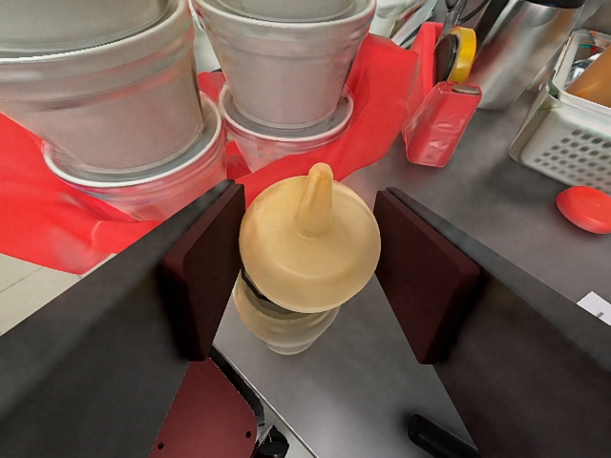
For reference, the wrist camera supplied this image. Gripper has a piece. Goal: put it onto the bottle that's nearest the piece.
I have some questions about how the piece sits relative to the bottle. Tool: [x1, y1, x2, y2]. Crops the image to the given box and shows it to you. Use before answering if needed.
[150, 90, 450, 390]
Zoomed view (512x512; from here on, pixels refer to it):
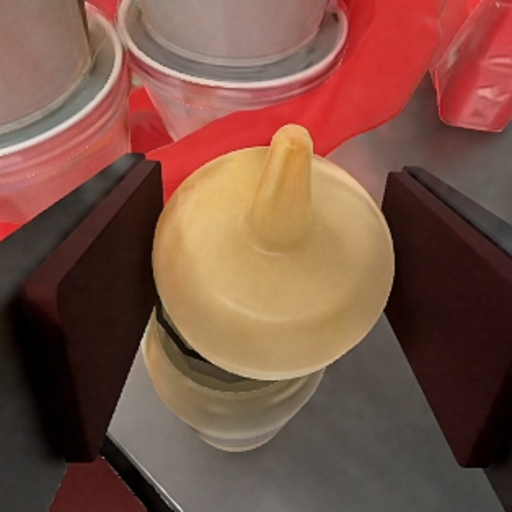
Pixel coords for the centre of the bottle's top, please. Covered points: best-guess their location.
[237, 283]
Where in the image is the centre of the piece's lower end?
[270, 270]
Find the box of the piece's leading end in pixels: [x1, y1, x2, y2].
[164, 182, 373, 381]
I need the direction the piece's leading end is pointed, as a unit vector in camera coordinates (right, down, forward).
[-0.05, 0.43, 0.90]
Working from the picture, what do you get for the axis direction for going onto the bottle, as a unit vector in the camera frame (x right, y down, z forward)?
[-0.05, 0.52, 0.85]
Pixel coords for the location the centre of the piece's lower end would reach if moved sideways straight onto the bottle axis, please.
[237, 268]
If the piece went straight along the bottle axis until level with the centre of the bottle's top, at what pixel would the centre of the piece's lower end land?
[268, 285]
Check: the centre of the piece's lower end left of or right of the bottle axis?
Right
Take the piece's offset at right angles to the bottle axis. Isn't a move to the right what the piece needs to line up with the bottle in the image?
No
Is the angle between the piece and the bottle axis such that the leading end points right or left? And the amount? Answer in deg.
0 deg
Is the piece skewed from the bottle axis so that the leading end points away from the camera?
Yes
